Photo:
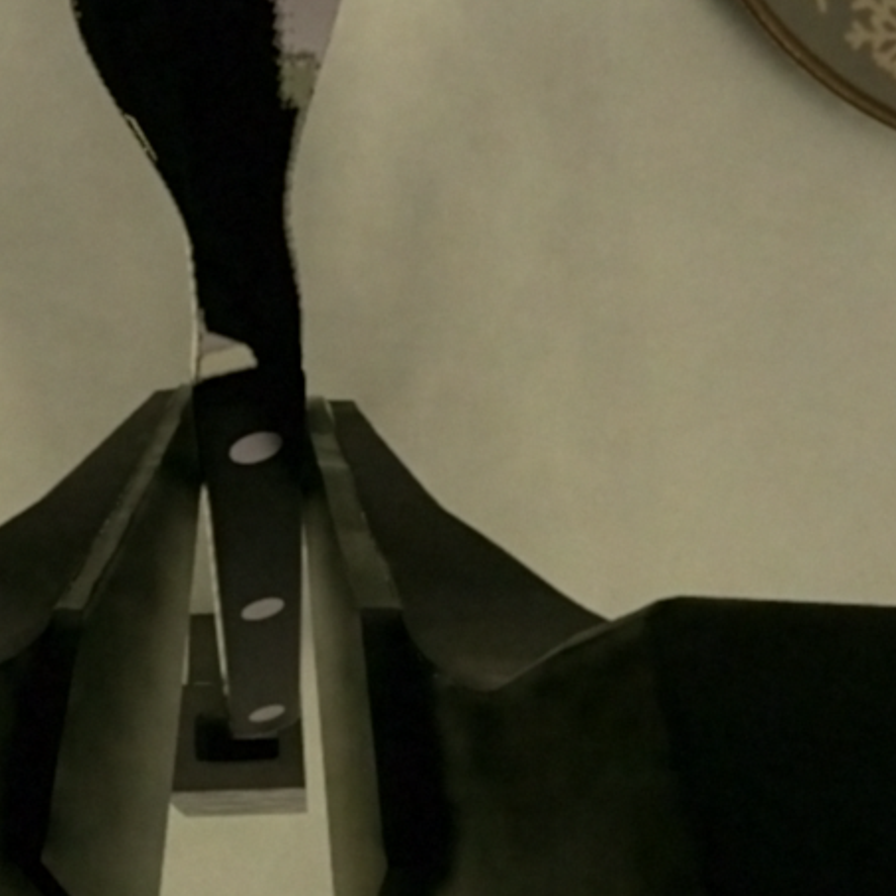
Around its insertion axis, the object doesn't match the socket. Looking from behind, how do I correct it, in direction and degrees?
Clockwise by 13.3°

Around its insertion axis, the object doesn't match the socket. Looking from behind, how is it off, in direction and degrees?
Counter-clockwise by 13.3°

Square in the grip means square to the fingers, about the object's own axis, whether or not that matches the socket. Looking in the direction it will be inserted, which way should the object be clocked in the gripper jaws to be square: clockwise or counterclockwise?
Clockwise

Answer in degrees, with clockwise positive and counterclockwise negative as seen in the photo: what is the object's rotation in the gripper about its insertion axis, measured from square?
-15.8°

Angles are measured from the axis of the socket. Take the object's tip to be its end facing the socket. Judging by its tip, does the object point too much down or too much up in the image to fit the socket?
down

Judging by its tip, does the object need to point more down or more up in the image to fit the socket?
up

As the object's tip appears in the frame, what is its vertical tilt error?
Tip tilted down

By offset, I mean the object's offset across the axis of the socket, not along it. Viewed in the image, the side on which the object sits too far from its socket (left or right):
Right

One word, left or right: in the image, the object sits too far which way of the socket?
right
